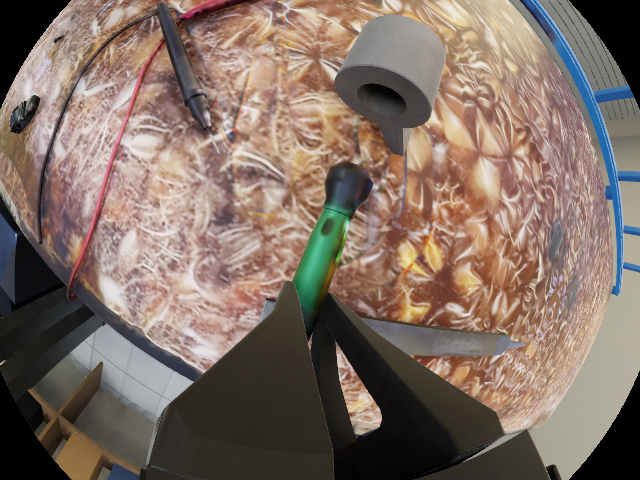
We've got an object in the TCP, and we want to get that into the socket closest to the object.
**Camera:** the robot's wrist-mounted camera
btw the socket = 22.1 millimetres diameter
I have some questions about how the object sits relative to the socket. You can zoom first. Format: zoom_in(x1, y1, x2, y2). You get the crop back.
zoom_in(170, 30, 510, 370)
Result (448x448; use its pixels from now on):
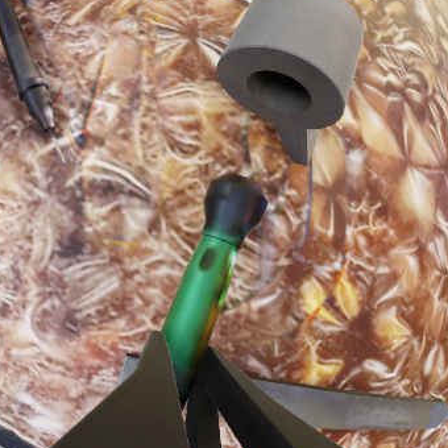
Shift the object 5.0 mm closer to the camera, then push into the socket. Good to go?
Yes. It's already straight, so go ahead.
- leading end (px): [242, 182]
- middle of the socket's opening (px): [278, 92]
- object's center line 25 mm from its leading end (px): [214, 258]
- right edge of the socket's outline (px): [310, 106]
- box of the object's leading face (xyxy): [218, 171, 266, 193]
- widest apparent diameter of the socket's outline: 69 px
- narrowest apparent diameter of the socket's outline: 36 px
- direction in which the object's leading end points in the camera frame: [0.35, -0.94, -0.04]
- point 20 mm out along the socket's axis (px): [258, 142]
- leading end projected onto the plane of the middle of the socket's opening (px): [276, 100]
